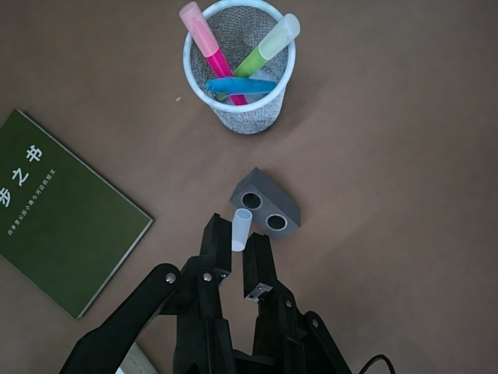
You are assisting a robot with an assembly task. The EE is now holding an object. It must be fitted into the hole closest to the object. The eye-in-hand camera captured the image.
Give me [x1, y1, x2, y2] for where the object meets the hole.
[200, 150, 300, 250]
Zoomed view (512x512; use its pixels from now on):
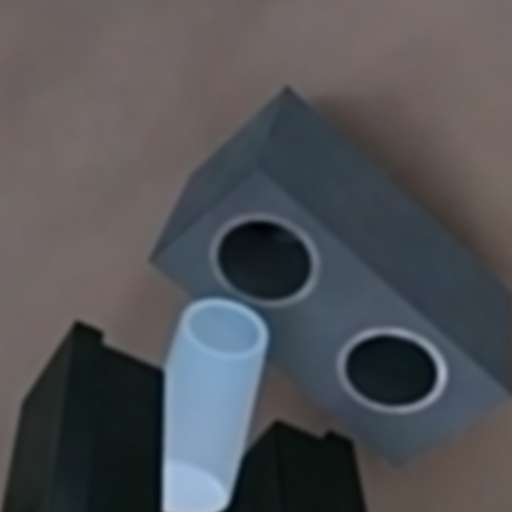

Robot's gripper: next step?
Swing the object's back end 3 degrees left and 10 degrees closer to the camera, pivoting on its leading end. Move the object 2.8 mm right and 6.6 mm closer to the camera. Then guide it straight in.

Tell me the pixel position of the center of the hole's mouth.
(264, 261)

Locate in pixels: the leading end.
(224, 329)

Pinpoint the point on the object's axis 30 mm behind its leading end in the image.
(183, 477)

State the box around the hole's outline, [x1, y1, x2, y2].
[217, 220, 312, 300]

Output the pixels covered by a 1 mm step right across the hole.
5.6

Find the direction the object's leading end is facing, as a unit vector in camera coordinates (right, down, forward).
[0.19, -0.66, 0.73]

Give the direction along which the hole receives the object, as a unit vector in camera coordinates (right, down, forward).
[0.20, -0.51, 0.84]

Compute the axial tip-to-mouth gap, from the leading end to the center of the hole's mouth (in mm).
13.7 mm

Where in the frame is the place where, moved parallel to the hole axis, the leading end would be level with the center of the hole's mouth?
(240, 283)

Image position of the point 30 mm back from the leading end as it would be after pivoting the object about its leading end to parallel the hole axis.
(180, 453)

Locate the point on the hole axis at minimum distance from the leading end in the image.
(249, 307)

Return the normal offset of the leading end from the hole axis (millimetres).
7.2 mm
